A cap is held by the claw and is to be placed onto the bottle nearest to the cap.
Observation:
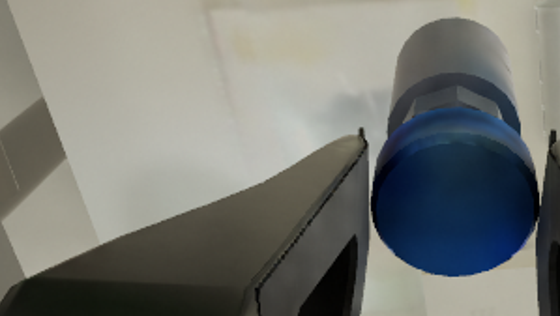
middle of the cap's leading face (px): (454, 180)
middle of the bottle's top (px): (454, 153)
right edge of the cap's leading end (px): (535, 179)
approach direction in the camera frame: [0.01, -0.49, 0.87]
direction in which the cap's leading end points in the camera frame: [0.00, -0.51, 0.86]
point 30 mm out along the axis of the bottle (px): (454, 243)
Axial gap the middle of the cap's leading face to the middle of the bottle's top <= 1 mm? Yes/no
no
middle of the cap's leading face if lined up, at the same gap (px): (454, 202)
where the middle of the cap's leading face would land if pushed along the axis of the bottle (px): (454, 133)
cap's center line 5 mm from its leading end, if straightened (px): (454, 195)
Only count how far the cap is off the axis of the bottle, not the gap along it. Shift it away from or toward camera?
Away
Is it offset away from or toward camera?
Toward
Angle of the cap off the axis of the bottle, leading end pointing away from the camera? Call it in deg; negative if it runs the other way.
-1.4
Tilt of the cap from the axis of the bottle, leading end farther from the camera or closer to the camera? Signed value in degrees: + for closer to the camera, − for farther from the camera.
1.4
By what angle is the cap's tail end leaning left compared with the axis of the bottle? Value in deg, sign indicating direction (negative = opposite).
-0.3
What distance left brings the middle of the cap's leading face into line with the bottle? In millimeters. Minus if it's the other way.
0.1
